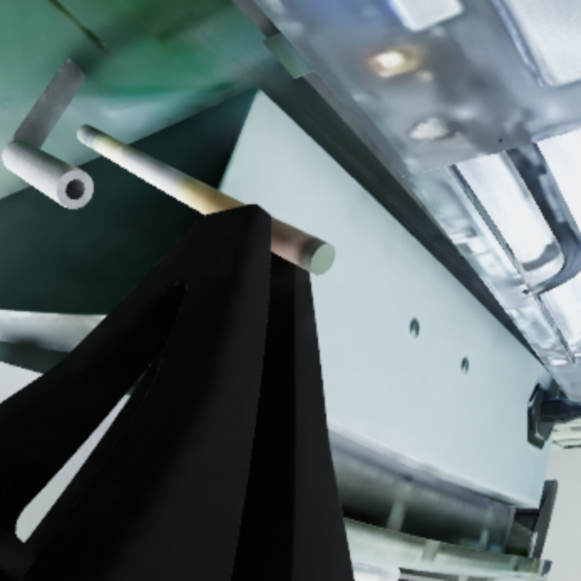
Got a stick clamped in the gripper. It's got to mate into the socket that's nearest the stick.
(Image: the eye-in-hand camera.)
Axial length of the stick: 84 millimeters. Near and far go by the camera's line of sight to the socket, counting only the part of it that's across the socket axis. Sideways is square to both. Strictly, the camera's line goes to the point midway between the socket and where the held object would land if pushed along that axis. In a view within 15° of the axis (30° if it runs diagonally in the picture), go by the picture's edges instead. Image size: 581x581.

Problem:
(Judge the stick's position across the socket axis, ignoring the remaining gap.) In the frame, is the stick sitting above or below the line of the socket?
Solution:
Above
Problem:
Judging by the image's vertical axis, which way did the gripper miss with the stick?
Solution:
Up
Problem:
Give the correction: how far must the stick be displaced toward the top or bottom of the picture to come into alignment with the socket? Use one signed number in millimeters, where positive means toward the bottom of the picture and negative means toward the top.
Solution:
+14 mm
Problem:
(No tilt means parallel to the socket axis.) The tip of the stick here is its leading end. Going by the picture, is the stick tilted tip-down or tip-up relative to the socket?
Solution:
tip-up
